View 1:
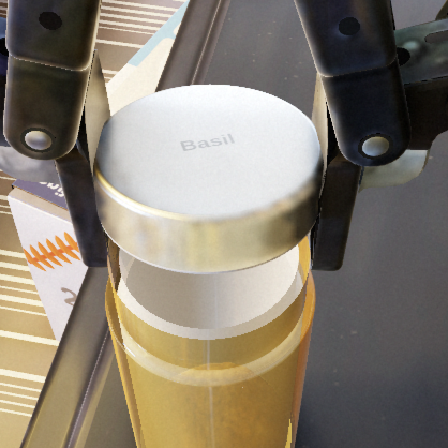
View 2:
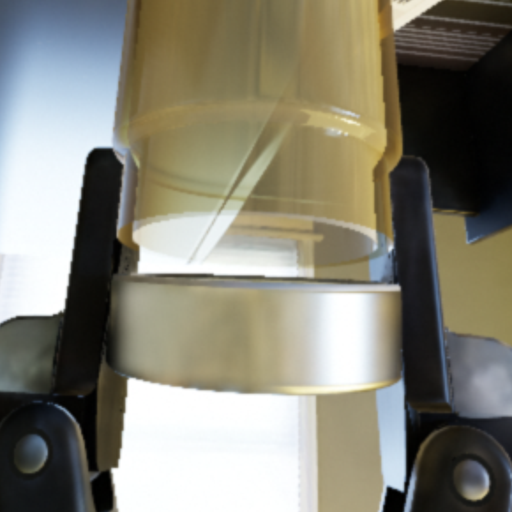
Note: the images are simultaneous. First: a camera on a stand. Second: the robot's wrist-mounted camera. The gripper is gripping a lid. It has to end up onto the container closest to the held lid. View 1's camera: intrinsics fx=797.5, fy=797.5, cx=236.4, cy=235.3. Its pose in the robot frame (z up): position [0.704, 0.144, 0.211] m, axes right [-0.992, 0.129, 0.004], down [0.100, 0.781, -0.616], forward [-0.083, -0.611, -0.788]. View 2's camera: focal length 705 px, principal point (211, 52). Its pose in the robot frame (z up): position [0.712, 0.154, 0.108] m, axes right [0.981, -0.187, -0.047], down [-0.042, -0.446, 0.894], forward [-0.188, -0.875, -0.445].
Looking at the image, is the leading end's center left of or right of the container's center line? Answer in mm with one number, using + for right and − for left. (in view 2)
0.3

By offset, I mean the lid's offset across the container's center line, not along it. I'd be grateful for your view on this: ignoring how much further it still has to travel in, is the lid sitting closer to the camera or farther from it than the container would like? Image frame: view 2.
farther

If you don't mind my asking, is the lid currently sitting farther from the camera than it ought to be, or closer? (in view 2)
farther

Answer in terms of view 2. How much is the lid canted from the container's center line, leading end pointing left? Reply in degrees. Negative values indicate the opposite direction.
0

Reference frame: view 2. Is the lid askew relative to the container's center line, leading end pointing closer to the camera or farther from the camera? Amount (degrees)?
Closer, 10 degrees
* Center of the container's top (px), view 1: (210, 285)
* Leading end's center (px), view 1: (209, 197)
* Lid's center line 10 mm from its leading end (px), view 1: (207, 156)
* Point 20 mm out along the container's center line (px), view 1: (207, 223)
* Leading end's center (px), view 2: (254, 278)
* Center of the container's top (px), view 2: (254, 168)
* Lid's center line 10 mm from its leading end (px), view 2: (253, 347)
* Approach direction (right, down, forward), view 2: [0.05, -0.89, 0.45]
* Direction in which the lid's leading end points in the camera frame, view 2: [0.03, -0.96, 0.28]
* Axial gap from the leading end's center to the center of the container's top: 14.1 mm
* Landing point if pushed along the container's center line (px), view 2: (256, 189)
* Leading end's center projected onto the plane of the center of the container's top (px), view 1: (210, 240)
